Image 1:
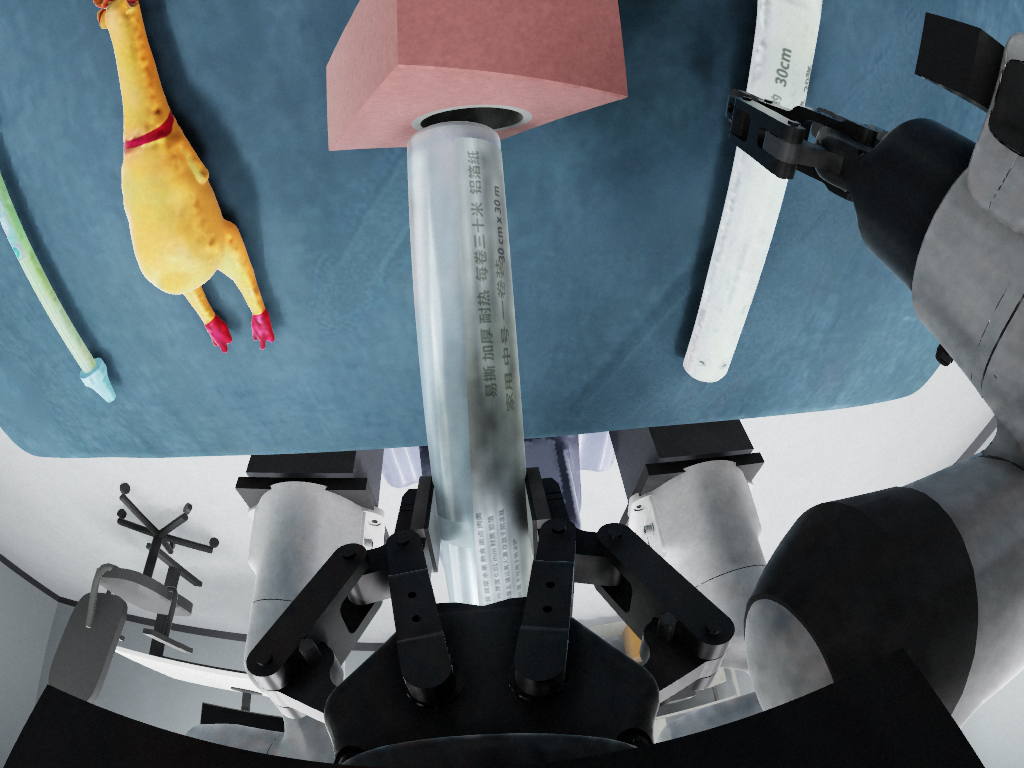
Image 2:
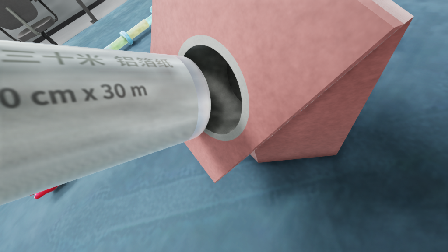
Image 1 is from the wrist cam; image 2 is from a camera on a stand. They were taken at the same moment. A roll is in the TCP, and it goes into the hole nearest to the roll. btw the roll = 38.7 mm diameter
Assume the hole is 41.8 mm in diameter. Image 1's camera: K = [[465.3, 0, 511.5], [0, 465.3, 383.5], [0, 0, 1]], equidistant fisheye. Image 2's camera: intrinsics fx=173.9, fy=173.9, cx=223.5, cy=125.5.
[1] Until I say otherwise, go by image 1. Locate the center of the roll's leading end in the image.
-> (453, 139)
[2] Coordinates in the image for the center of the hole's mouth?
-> (472, 120)
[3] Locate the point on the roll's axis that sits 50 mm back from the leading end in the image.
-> (460, 253)
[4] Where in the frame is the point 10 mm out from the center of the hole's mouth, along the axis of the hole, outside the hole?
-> (473, 143)
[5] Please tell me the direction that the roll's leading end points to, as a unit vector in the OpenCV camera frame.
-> [-0.08, -0.99, -0.10]
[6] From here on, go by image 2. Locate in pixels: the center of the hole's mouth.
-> (206, 93)
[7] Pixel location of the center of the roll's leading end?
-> (185, 99)
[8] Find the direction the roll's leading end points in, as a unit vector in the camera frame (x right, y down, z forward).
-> [0.66, -0.22, 0.72]
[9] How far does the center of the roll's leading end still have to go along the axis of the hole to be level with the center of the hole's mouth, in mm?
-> 6.7 mm
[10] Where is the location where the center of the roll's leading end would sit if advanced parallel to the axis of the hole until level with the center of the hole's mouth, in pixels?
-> (196, 94)
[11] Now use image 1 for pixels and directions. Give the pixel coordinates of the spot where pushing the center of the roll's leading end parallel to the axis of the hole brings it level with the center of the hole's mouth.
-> (452, 124)
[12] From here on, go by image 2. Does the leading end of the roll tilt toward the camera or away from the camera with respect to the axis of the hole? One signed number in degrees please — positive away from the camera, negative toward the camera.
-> 7.2
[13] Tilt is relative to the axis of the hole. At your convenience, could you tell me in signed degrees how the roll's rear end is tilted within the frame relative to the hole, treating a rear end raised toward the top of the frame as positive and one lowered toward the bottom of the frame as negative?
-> +10.9°
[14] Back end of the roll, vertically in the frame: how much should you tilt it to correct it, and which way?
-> 10.9°, down
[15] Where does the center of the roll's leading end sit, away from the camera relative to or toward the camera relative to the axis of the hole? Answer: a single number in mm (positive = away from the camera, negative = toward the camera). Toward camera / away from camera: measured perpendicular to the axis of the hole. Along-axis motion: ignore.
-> 8.7
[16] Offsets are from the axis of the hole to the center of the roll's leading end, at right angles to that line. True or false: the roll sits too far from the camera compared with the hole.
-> True
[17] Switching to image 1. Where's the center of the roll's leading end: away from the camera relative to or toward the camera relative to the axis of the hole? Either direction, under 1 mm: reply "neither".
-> away
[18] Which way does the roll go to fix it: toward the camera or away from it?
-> Toward the camera, 3.5 mm.
